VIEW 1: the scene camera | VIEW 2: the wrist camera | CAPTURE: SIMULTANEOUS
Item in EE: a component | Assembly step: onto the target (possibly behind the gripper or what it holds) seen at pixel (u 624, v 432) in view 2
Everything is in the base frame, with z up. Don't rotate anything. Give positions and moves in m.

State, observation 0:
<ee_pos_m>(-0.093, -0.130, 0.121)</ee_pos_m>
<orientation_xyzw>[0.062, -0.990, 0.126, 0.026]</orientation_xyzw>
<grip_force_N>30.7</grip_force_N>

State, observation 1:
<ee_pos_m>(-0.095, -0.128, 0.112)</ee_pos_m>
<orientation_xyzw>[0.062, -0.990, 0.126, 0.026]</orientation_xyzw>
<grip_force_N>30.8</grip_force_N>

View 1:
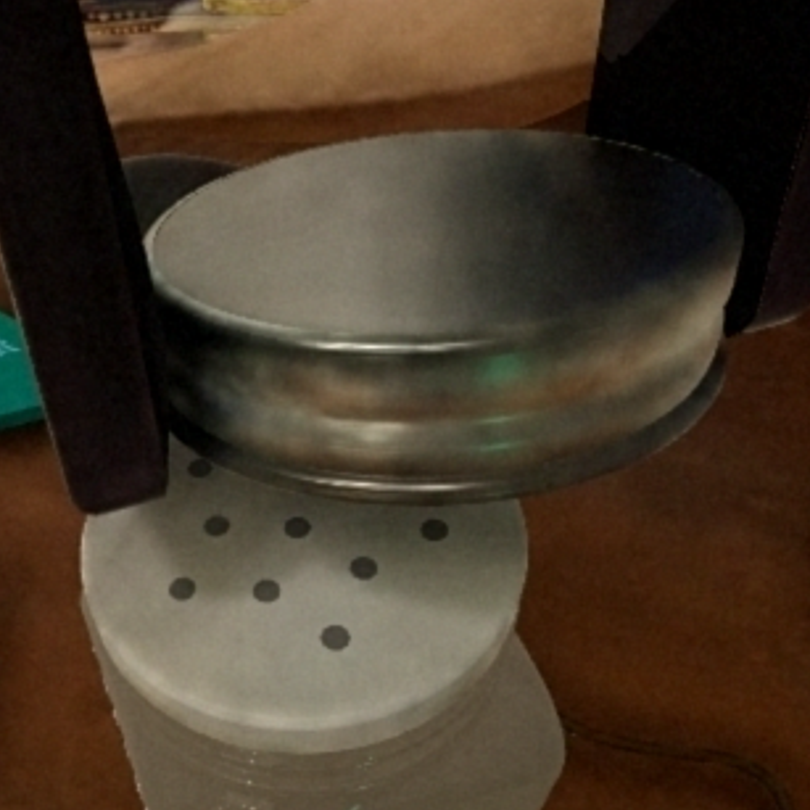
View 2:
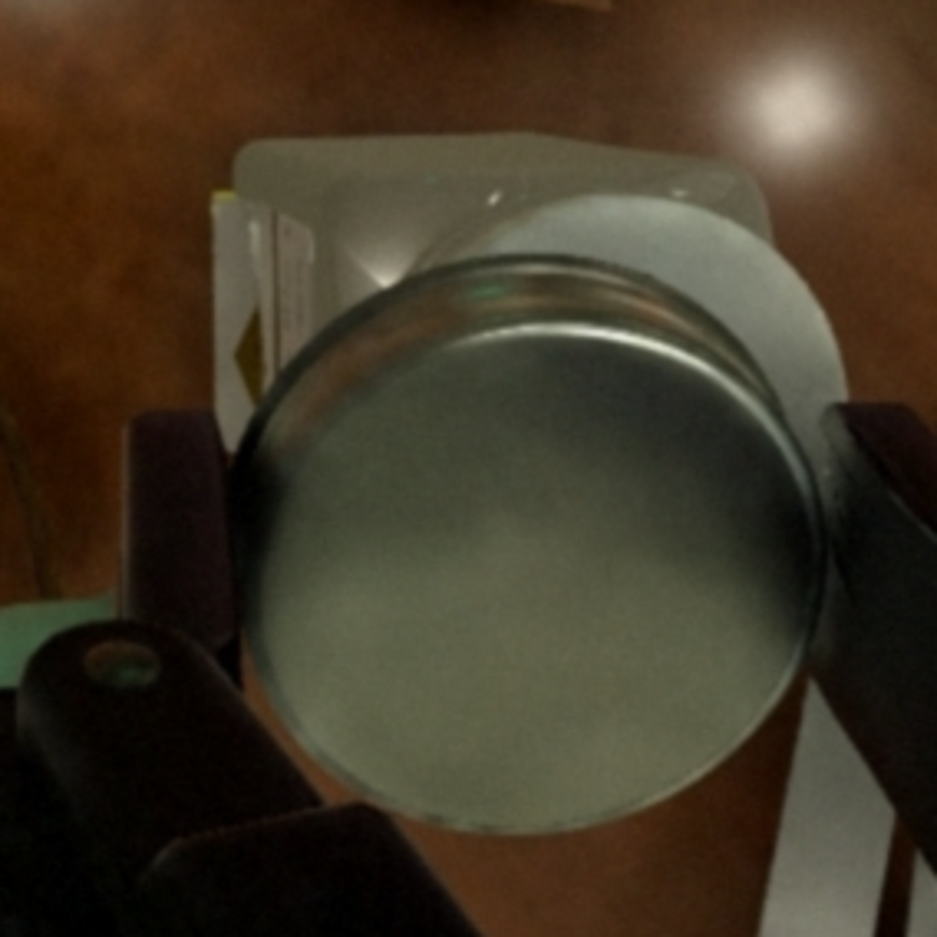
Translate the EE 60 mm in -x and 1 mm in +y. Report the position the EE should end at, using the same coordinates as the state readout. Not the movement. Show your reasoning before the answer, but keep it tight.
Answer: Now at (-0.095, -0.128, 0.112)
Move by (-0.060, 0.001, 0.000)
x: -0.095 - 0.060 = -0.155
y: -0.128 + 0.001 = -0.127
z: 0.112 + 0.000 = 0.112
=> (-0.155, -0.127, 0.112)
